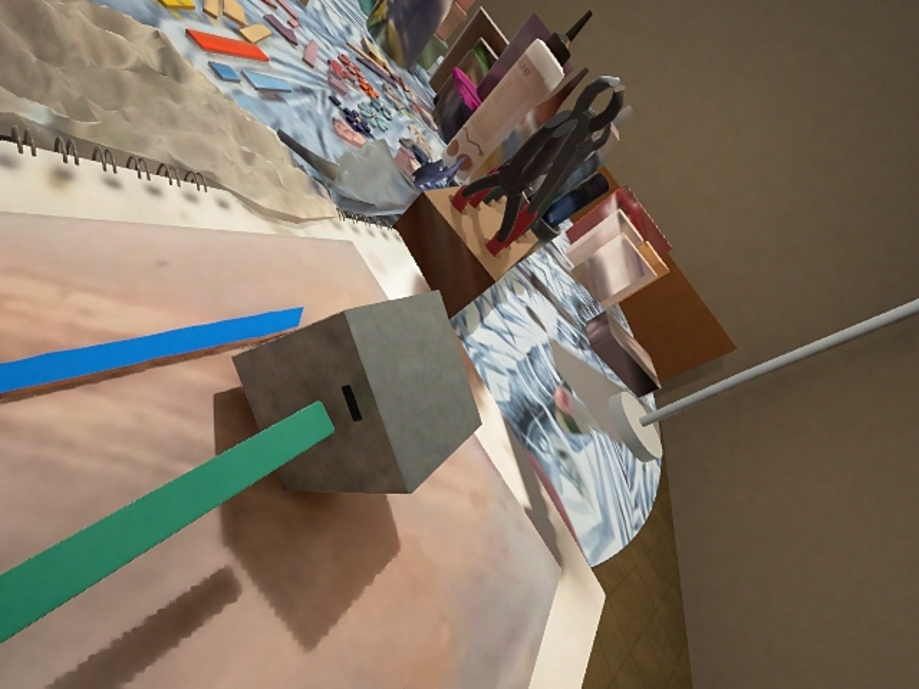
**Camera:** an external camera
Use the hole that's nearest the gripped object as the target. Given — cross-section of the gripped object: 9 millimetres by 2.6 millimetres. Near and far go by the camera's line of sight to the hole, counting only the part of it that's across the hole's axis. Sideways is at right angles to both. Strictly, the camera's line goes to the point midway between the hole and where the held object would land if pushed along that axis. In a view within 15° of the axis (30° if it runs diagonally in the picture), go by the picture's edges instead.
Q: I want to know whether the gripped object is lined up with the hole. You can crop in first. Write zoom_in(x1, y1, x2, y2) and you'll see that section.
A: zoom_in(200, 310, 390, 500)
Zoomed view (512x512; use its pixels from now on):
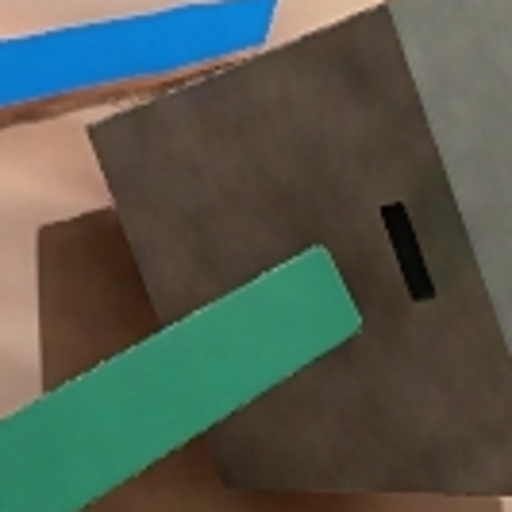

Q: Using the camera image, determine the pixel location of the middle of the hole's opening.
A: (408, 252)

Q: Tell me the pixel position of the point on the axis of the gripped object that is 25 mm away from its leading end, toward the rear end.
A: (62, 452)

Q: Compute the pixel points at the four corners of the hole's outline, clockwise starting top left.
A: (378, 206), (403, 200), (438, 298), (412, 302)

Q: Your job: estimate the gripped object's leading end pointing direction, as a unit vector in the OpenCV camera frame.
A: [0.59, -0.36, 0.72]

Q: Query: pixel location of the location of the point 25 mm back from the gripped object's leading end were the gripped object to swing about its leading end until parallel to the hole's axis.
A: (69, 425)

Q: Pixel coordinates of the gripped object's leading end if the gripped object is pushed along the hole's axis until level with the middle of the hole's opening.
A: (393, 259)

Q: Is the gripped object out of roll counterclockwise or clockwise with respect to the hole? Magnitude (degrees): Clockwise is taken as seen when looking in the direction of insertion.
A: Counterclockwise, 11°

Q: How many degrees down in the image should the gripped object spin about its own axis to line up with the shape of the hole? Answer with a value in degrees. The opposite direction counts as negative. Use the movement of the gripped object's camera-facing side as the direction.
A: 11

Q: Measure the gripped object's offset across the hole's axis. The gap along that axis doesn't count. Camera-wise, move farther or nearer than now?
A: Nearer

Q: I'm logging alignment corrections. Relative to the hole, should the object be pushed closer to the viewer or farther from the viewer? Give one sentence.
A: It should be pushed closer to the viewer.

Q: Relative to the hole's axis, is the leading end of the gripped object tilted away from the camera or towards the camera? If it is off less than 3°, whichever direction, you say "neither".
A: Towards

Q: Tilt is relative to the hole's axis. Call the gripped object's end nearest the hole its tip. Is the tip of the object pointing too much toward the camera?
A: Yes

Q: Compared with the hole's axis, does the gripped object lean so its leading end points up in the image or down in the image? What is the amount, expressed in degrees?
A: Up, 4°

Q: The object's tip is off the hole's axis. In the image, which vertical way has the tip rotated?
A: Up
